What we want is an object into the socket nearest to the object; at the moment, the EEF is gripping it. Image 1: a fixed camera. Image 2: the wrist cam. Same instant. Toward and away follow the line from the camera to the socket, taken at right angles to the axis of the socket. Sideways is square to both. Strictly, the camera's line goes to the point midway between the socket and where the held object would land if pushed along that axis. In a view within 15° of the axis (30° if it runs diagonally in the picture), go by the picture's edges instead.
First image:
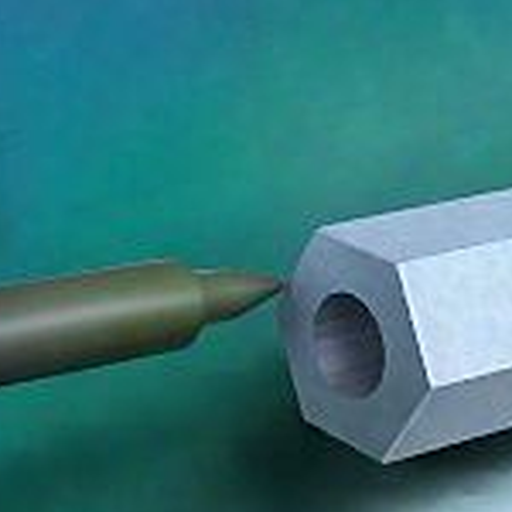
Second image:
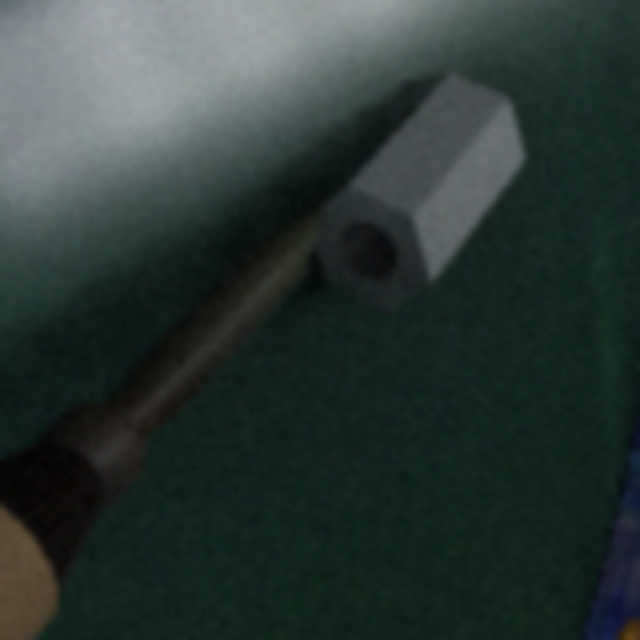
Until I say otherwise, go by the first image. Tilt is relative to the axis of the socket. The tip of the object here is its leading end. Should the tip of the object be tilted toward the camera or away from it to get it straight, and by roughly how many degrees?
Toward the camera, 2.9°
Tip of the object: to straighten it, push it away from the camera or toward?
Toward
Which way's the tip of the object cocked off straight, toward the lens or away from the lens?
Away
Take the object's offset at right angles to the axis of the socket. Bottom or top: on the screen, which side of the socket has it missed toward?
top
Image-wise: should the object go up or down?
Down
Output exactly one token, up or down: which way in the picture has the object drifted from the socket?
up
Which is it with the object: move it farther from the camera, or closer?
Move it closer to the camera, 5 mm.
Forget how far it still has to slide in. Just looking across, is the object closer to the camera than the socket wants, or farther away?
farther away
